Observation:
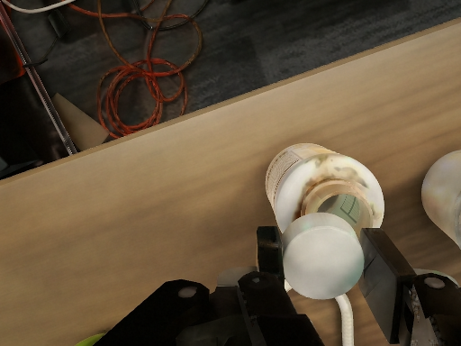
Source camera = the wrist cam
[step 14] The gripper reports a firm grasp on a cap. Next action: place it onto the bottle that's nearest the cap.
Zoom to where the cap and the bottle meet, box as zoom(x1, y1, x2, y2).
zoom(250, 156, 440, 346)
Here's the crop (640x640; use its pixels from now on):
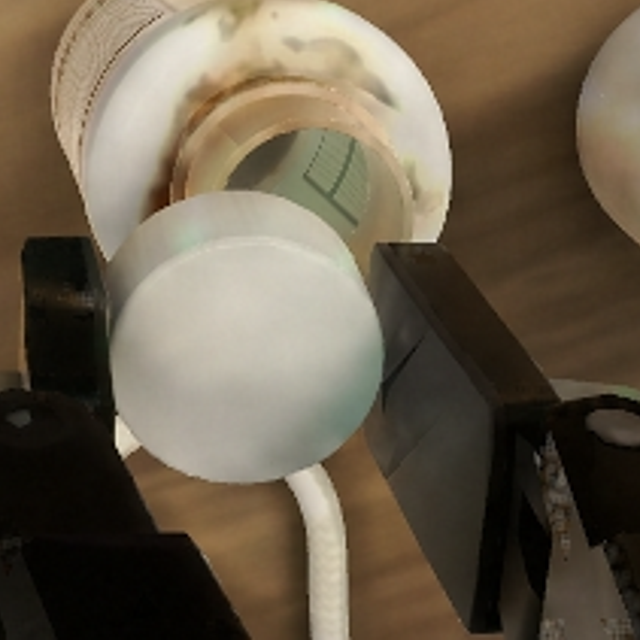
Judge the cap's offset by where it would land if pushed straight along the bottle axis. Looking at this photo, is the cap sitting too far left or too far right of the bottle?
It's sitting too far left.
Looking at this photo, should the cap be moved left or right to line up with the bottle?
It should be moved right.
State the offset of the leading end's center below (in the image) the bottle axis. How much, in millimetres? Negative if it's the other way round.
9
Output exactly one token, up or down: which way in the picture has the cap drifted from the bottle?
down
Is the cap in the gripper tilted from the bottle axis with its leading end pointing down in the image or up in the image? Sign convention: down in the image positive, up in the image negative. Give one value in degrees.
-10
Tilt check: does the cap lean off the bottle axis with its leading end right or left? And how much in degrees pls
right, 1 degree
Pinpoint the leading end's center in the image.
(228,312)
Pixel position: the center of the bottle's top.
(311,219)
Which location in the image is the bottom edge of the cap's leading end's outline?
(222,431)
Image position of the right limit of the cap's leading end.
(363,314)
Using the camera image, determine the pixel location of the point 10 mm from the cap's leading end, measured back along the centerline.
(243,359)
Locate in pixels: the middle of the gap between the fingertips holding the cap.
(220,320)
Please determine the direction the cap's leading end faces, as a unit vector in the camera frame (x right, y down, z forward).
[0.03, -0.30, 0.95]
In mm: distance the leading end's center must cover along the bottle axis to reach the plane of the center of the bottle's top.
3 mm
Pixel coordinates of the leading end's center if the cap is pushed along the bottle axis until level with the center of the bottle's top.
(223,304)
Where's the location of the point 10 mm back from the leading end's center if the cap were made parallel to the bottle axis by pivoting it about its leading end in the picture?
(245,342)
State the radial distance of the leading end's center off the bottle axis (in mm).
13 mm
